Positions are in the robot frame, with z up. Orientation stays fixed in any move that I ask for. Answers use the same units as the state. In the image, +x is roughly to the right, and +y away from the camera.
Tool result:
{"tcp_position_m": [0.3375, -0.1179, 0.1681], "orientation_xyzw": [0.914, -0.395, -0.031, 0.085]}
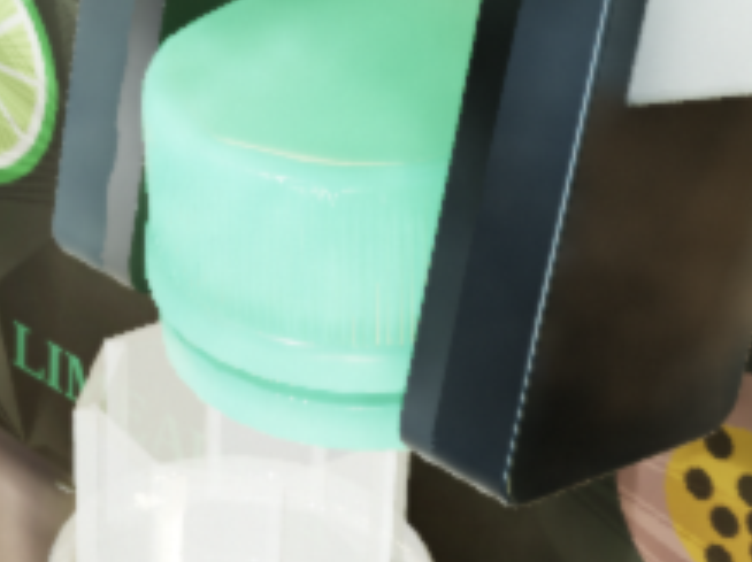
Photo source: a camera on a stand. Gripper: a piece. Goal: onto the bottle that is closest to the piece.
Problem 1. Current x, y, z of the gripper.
[0.3375, -0.1179, 0.1681]
